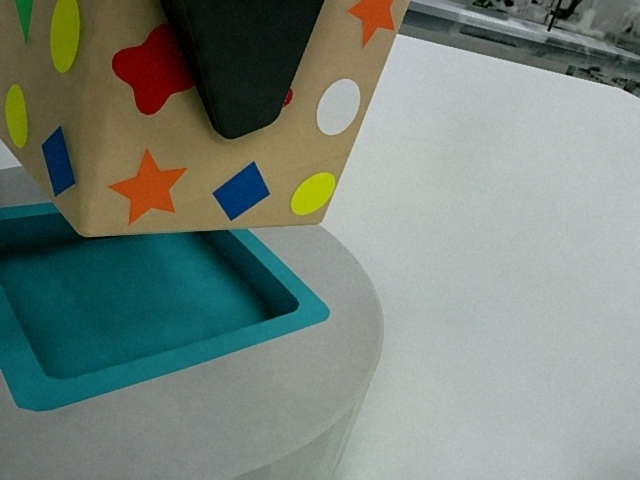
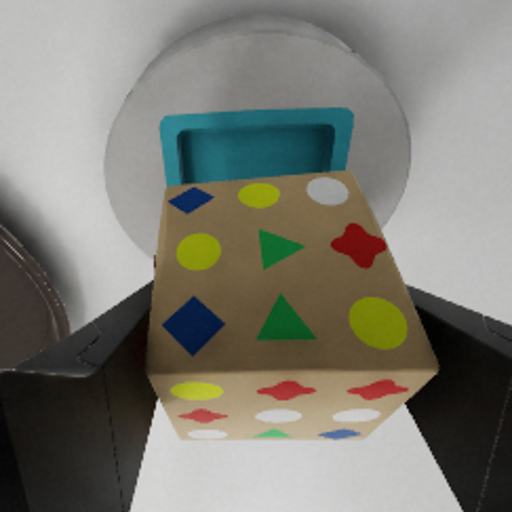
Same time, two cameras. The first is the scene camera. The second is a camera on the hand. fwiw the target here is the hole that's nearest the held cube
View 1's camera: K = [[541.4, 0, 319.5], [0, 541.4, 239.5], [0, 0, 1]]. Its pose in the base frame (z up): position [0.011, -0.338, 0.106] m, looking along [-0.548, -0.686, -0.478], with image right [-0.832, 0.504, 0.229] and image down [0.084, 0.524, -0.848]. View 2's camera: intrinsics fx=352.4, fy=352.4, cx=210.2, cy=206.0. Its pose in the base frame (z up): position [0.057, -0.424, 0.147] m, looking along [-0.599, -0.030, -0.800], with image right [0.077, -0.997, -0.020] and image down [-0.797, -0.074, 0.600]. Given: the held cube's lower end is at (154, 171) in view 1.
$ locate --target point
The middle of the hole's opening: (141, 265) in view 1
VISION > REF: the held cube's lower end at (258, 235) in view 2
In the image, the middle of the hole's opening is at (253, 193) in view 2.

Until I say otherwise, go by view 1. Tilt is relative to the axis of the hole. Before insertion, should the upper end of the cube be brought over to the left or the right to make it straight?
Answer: left

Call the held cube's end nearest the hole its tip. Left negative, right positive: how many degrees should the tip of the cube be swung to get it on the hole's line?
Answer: 8°

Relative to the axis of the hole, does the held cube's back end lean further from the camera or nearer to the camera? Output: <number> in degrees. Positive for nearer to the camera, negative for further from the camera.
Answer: -4

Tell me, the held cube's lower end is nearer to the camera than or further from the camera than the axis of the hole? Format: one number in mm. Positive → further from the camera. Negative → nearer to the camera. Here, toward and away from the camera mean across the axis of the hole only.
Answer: 0

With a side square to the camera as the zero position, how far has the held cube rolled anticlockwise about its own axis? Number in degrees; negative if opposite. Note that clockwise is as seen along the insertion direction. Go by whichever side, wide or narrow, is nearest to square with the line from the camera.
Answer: +33

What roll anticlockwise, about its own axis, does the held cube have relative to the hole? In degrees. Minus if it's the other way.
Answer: +3

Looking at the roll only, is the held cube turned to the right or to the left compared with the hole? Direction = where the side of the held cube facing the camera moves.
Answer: right
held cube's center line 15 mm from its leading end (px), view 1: (169, 106)
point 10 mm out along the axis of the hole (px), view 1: (144, 230)
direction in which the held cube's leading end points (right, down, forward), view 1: [-0.34, 0.86, 0.38]
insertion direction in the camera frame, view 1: [-0.23, 0.85, 0.48]
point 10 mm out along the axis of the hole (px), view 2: (255, 207)
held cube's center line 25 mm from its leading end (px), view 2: (265, 298)
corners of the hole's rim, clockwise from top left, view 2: (172, 130), (337, 120), (319, 243), (189, 248)
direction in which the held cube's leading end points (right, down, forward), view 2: [0.01, -0.71, 0.70]
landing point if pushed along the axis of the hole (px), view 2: (253, 194)
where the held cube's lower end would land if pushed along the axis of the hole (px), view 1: (145, 265)

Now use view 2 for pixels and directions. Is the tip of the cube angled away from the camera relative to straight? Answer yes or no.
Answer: no

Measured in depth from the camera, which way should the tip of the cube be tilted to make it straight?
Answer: Away from the camera

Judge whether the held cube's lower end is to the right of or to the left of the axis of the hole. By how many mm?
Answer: 0 mm
